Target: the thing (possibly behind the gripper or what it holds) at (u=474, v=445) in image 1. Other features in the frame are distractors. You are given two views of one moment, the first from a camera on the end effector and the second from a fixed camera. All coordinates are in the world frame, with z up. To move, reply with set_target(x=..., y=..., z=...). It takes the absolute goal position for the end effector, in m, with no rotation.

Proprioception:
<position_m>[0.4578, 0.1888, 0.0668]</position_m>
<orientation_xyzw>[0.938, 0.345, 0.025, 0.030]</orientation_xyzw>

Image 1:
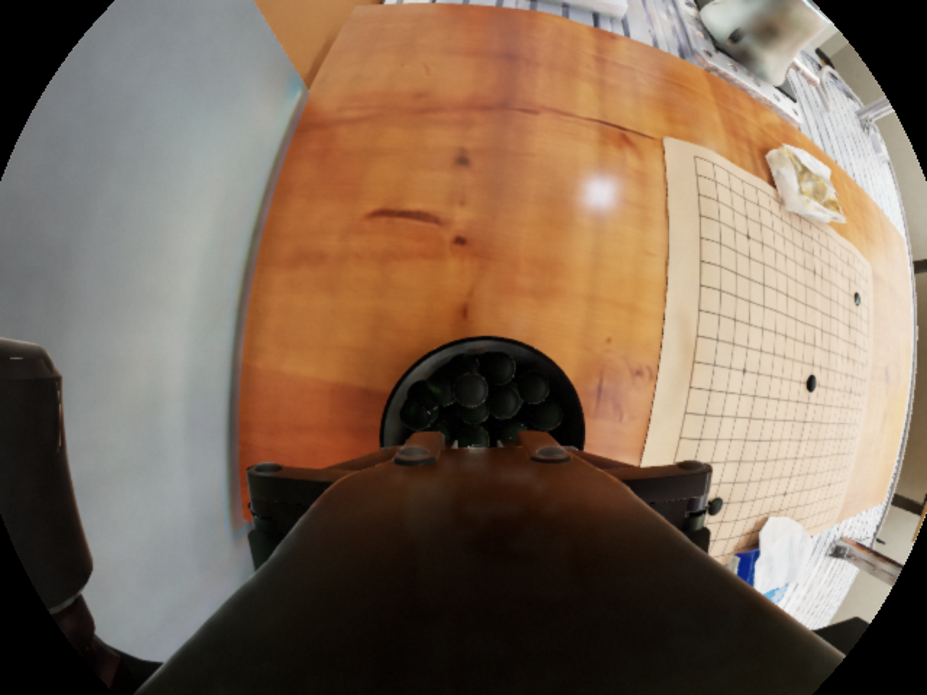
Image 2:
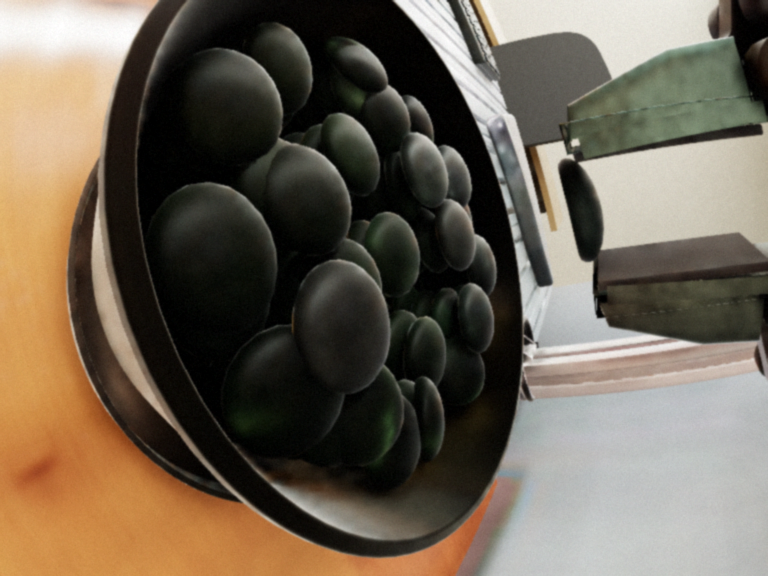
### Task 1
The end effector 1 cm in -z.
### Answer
set_target(x=0.4578, y=0.1888, z=0.0568)
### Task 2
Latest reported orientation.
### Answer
[0.938, 0.345, 0.025, 0.030]
